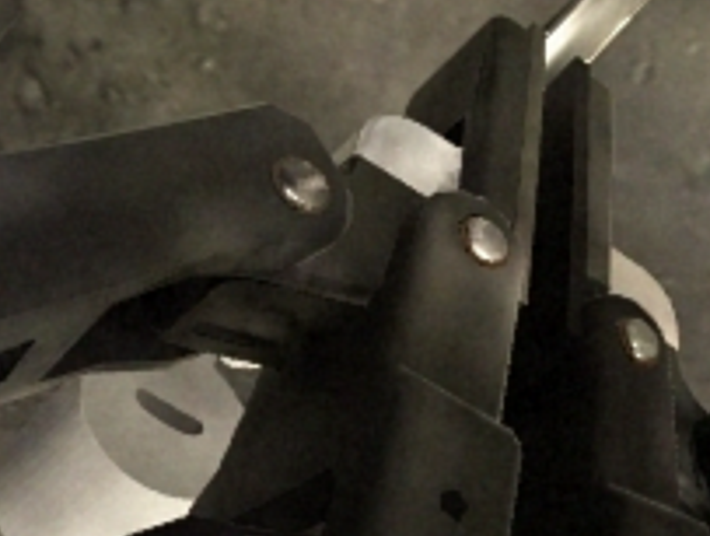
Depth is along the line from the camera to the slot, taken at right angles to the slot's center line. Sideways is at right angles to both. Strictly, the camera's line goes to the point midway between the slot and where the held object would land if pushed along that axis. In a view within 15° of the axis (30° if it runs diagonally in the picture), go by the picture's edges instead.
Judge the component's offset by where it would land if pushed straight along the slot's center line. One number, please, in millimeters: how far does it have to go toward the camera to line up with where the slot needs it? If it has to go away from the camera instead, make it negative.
+3.6 mm
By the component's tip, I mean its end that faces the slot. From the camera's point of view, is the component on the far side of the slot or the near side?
The far side
